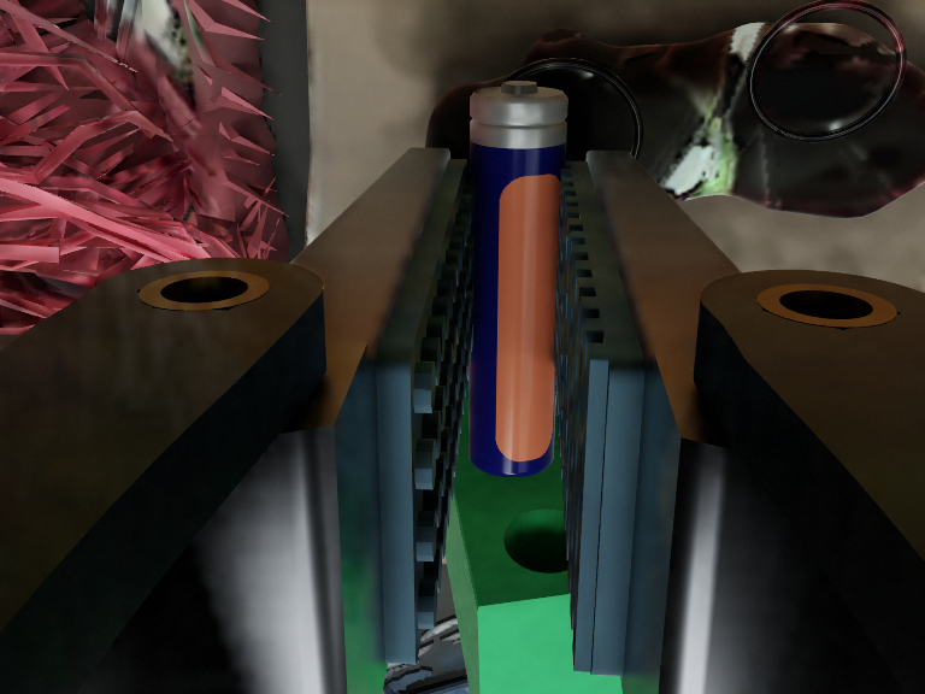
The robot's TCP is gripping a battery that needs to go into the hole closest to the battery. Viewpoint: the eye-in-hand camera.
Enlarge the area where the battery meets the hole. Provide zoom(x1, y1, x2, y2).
zoom(180, 130, 730, 680)
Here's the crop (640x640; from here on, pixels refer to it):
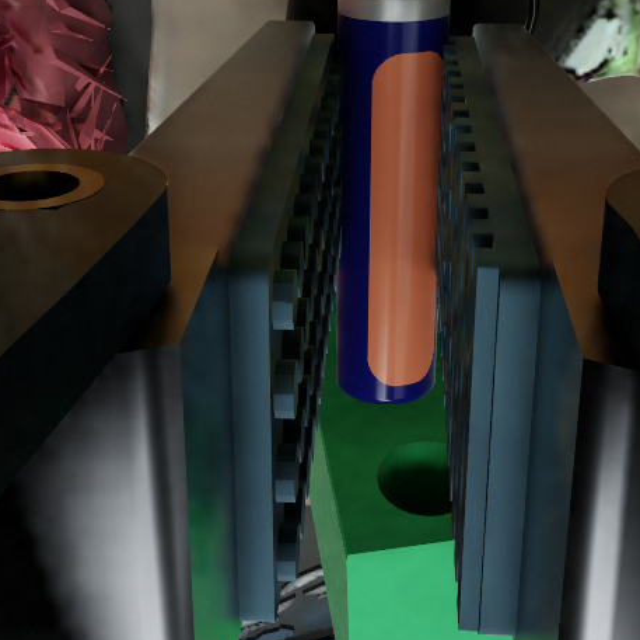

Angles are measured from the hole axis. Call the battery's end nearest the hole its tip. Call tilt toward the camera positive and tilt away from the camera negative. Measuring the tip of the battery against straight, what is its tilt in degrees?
+14°

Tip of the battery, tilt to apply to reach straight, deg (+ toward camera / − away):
-14°

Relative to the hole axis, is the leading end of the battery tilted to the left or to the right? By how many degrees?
1° left

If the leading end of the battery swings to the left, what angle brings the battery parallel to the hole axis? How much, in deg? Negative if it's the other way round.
-1

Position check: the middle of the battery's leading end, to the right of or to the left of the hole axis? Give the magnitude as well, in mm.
4.7 mm left

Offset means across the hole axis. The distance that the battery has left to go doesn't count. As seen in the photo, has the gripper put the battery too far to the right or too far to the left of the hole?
It has put it too far to the left.

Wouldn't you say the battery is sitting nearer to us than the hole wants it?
Yes

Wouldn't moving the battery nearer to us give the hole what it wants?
No

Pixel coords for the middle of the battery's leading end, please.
[385, 383]

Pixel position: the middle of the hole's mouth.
[427, 477]

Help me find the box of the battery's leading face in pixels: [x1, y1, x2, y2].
[336, 360, 434, 407]

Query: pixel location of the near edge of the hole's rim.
[428, 516]

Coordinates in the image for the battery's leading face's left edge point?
[335, 381]

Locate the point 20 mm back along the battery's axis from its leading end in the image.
[389, 201]

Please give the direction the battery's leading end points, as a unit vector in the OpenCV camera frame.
[0.00, 0.93, 0.37]

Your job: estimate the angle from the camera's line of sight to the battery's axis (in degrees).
62

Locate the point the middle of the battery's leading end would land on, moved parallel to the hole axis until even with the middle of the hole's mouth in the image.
[385, 480]

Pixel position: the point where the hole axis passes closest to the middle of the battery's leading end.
[430, 380]

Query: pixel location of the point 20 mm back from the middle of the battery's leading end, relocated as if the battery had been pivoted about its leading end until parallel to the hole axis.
[384, 223]
